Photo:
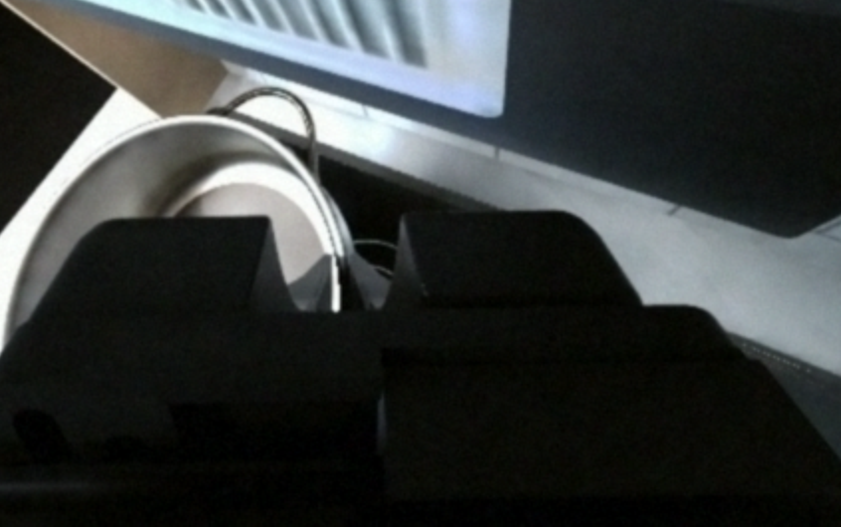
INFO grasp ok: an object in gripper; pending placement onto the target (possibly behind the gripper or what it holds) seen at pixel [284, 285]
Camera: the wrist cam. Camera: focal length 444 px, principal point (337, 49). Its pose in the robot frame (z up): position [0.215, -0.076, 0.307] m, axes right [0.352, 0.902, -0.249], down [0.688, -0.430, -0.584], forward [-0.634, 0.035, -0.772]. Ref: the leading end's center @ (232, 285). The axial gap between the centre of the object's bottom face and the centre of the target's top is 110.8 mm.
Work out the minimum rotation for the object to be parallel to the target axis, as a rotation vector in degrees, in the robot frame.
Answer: [-3, -13, 0]
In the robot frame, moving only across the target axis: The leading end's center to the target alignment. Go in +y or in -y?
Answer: -y
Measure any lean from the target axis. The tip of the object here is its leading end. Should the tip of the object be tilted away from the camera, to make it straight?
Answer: No
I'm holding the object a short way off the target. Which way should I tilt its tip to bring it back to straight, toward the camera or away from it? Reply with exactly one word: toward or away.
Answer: toward
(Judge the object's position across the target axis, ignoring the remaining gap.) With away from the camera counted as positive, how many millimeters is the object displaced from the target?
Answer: -23.5 mm
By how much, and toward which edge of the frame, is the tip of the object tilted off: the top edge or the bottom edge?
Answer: 12° toward the top edge
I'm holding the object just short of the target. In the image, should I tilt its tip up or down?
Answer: Down
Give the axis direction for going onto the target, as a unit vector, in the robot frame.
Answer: [0.00, 0.00, -1.00]
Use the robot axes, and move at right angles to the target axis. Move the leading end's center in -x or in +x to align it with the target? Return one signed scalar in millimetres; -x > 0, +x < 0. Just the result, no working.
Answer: +23.3
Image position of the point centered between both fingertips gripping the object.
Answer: (339, 264)
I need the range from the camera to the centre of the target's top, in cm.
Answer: 32.7 cm
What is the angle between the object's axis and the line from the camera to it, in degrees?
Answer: 24 degrees
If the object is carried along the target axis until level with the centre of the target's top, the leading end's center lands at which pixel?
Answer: (310, 316)
